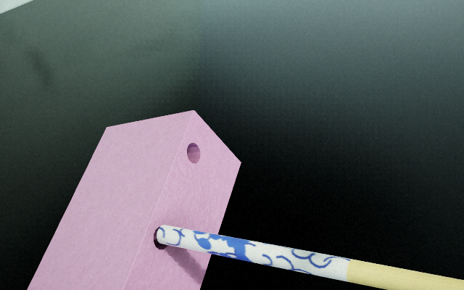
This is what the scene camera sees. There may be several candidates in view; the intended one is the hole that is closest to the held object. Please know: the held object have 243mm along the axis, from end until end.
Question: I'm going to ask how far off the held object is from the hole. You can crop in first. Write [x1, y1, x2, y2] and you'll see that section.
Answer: [120, 160, 220, 260]
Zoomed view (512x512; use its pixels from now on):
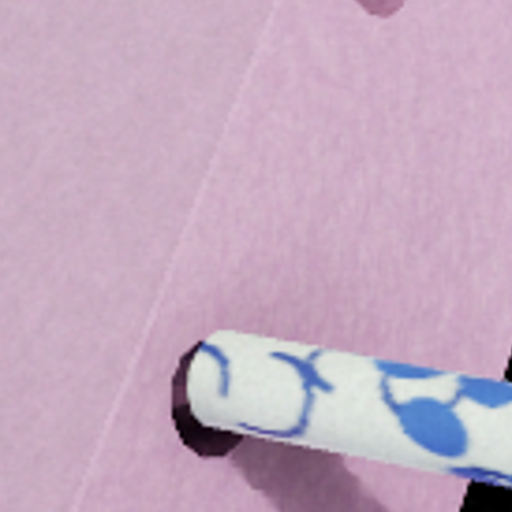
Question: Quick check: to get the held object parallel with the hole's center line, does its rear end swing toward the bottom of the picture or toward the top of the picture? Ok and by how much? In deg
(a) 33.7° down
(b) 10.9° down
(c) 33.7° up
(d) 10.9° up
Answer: d
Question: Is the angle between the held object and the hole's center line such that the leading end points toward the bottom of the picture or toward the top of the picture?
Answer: up
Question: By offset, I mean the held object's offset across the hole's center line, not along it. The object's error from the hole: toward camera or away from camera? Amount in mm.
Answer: Toward camera, 0.9 mm.
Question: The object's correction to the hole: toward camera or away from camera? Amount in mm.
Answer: Away from camera, 0.9 mm.
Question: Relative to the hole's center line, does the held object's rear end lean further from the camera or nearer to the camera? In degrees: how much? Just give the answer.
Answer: further, 6.5°
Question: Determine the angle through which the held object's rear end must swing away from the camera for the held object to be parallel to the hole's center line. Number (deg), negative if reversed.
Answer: -6.5
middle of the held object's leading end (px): [209, 376]
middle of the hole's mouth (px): [211, 398]
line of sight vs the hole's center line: 47.3°
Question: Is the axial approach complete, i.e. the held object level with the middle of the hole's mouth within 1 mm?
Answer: yes
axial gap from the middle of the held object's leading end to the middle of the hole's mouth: 0.07 cm
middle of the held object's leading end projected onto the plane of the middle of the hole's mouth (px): [202, 376]
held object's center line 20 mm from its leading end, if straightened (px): [421, 366]
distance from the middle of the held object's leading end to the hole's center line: 0.19 cm
